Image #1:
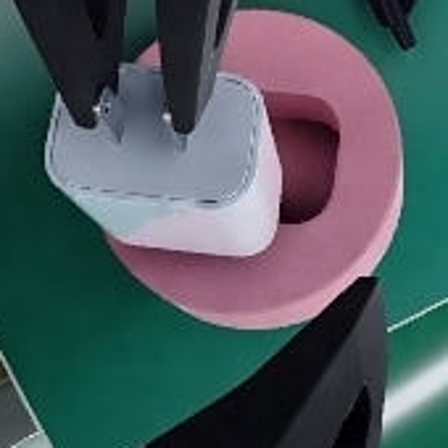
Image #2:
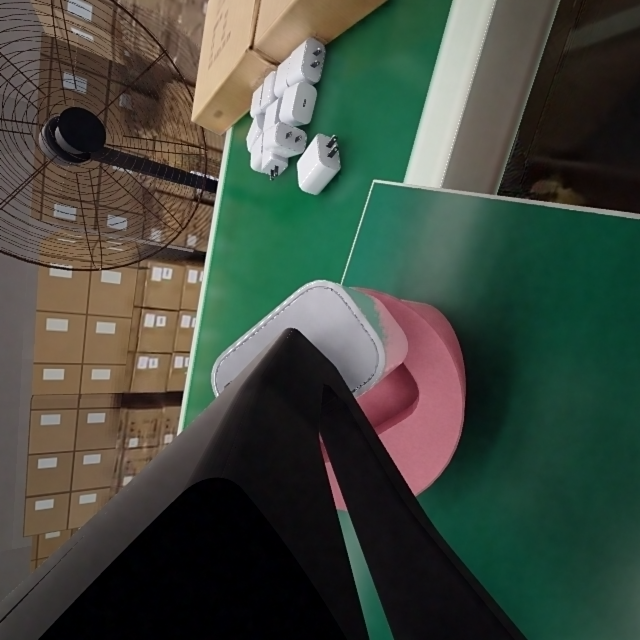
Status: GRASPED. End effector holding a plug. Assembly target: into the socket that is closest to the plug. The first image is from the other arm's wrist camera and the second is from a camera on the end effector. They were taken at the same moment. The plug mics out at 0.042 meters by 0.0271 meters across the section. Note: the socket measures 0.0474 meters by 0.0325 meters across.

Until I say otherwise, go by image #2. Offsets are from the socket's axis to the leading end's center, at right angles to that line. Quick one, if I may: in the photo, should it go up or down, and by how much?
Down, 15.5 mm

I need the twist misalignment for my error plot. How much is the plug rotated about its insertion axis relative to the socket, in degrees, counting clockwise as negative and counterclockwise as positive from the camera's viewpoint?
2°

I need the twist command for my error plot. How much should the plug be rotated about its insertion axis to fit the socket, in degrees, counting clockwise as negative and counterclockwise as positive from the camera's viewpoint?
-2°

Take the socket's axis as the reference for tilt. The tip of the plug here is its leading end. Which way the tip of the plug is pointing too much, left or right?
It points too much to the right.

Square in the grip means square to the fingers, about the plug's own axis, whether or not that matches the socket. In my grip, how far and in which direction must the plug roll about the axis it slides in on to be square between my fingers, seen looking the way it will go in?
3° clockwise

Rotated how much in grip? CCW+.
+3°
